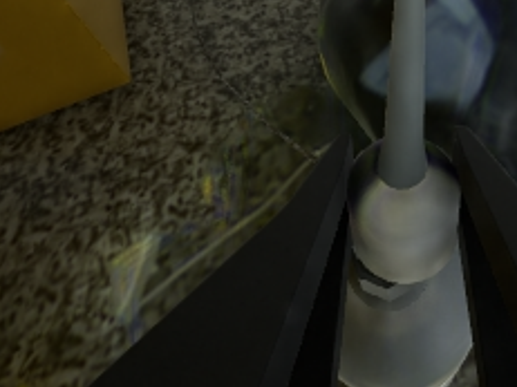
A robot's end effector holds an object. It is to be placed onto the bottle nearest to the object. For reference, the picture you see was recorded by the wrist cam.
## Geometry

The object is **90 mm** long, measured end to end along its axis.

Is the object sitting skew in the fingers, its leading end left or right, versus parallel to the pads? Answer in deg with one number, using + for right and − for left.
1
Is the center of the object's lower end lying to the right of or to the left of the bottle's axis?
right
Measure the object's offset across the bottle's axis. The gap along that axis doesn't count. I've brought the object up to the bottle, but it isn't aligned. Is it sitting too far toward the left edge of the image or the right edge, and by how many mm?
The right edge, 5.1 mm
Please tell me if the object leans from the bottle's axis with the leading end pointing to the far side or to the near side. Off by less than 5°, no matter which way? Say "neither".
near side
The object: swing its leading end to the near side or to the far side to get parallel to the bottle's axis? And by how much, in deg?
far side, 13°
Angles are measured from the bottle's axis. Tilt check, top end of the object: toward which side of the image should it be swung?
Left
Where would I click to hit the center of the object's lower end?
(404, 228)
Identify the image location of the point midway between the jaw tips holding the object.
(402, 150)
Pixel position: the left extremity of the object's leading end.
(352, 234)
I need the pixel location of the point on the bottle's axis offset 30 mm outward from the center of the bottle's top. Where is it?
(378, 201)
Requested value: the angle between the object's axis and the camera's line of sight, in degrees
30°
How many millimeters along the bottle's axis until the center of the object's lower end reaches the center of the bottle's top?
11.5 mm
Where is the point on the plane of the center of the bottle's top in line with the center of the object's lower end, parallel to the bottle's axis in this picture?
(405, 242)
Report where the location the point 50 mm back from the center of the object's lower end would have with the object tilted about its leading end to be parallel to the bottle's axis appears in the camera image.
(398, 127)
